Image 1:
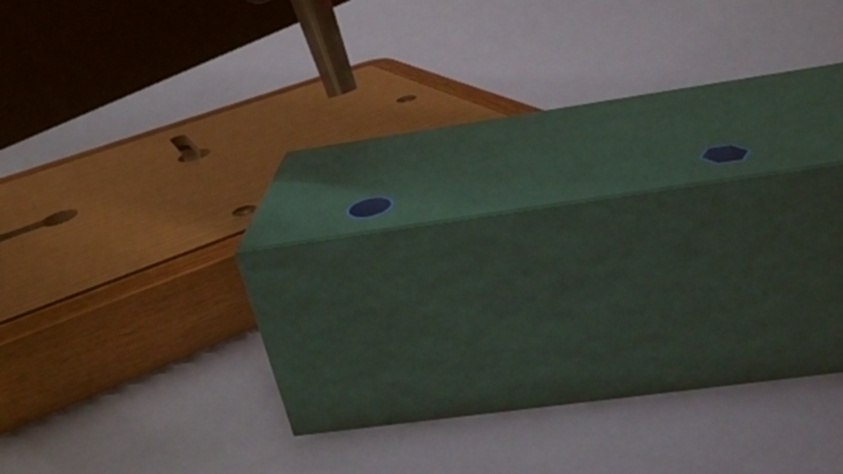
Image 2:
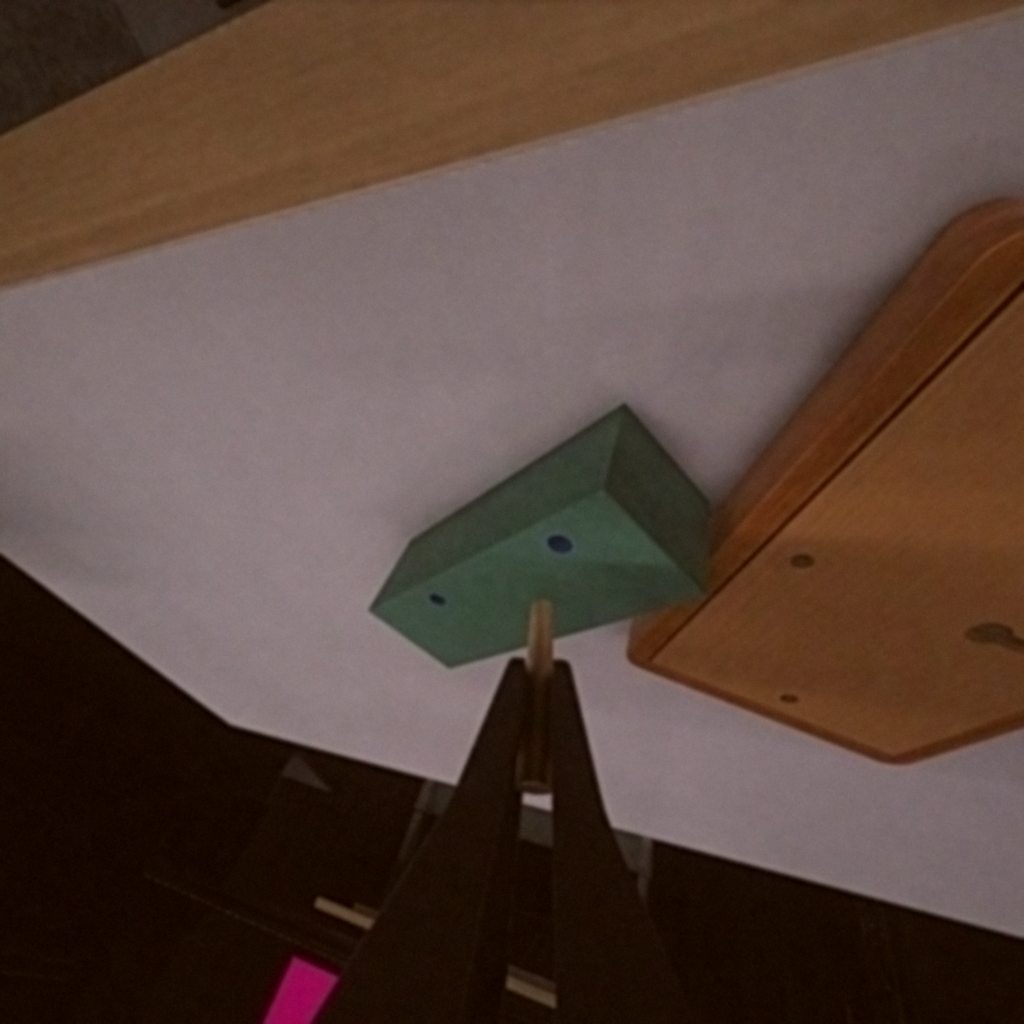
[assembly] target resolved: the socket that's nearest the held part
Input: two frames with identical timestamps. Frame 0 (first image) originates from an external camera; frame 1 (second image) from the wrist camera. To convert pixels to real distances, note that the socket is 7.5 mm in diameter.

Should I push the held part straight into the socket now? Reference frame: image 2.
Not yet. Tilt the held part's back end 13° left, pivoting on its leading end. Then slide it straight in.
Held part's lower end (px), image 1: [342, 93]
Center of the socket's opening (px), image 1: [369, 207]
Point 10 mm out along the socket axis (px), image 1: [357, 154]
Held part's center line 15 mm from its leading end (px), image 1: [311, 2]
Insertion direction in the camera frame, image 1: [0.18, 0.88, 0.45]
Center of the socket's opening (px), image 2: [559, 544]
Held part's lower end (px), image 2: [542, 605]
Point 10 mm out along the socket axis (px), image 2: [551, 571]
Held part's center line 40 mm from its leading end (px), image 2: [535, 785]
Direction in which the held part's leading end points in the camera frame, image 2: [0.08, -0.71, 0.70]
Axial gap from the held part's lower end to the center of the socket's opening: 20.9 mm
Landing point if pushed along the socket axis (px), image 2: [560, 545]
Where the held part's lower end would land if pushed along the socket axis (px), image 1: [369, 206]
